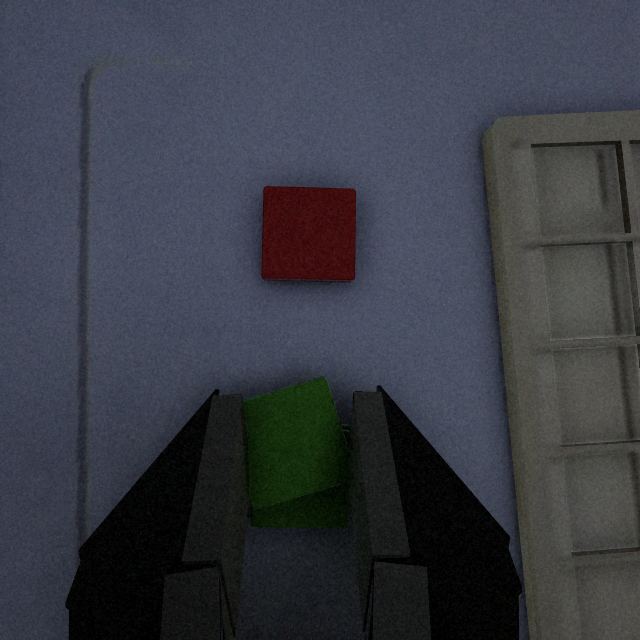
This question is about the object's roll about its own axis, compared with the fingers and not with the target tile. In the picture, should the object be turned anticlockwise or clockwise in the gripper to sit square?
clockwise

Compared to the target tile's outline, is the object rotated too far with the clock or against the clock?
against

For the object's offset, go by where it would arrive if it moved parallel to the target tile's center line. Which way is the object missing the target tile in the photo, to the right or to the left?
It's missing it to the left.

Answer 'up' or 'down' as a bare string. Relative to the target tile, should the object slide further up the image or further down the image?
down

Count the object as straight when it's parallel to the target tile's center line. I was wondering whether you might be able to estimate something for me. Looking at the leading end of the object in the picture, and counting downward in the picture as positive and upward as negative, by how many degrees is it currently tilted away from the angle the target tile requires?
-12.5°

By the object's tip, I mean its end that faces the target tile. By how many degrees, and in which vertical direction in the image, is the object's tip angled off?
12.5° up
